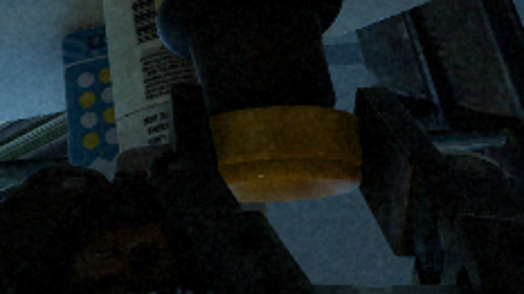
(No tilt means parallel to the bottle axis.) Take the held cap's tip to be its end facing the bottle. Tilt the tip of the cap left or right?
Left
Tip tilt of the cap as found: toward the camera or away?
As found, the tip is tilted 5.7° toward the camera.
